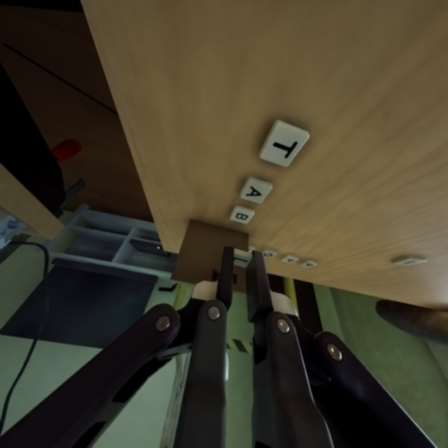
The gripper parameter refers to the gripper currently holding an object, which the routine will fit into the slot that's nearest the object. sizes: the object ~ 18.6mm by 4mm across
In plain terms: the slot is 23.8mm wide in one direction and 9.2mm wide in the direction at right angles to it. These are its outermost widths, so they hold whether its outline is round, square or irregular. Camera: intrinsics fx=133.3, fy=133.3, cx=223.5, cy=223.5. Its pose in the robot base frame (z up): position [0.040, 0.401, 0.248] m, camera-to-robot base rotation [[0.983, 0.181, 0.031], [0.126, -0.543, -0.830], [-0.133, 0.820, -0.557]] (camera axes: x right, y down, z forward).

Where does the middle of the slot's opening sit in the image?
(224, 276)
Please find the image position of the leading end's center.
(237, 263)
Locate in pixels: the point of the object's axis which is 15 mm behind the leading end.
(241, 255)
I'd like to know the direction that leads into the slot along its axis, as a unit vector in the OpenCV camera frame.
[-0.26, 0.51, 0.82]
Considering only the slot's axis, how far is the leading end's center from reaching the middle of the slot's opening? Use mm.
Hard to tell at this size: roughly 24 to 38 mm. A closer look would help.
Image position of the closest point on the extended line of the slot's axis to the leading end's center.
(233, 270)
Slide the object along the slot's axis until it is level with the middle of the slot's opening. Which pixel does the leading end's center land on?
(227, 270)
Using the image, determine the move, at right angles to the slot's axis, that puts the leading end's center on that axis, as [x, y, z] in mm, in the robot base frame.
[-2.3, 0.3, 6.0]
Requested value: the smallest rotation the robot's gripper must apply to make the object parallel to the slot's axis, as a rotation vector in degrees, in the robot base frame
[5, -1, -8]
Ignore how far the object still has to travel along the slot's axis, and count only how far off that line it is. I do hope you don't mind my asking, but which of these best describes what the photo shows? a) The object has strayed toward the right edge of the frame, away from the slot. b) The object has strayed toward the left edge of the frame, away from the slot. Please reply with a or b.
a
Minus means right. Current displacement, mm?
-3.1 mm
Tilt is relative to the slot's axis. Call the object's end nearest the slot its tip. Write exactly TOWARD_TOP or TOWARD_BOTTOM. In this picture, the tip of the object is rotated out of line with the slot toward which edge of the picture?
TOWARD_BOTTOM
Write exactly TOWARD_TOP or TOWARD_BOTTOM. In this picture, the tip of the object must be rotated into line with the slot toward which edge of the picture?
TOWARD_TOP
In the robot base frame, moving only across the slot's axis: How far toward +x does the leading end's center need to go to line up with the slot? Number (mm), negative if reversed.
-2.3
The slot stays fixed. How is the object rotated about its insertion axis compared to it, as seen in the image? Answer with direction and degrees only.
clockwise 6.6 degrees
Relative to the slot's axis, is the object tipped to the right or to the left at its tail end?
Left
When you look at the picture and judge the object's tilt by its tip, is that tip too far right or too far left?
The tip is too far right.
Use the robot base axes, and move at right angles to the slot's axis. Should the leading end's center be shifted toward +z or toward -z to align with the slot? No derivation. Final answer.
+z
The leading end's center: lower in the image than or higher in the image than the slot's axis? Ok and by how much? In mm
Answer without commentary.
Higher, 5.6 mm
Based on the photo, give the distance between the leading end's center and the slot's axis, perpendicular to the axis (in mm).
6.4 mm
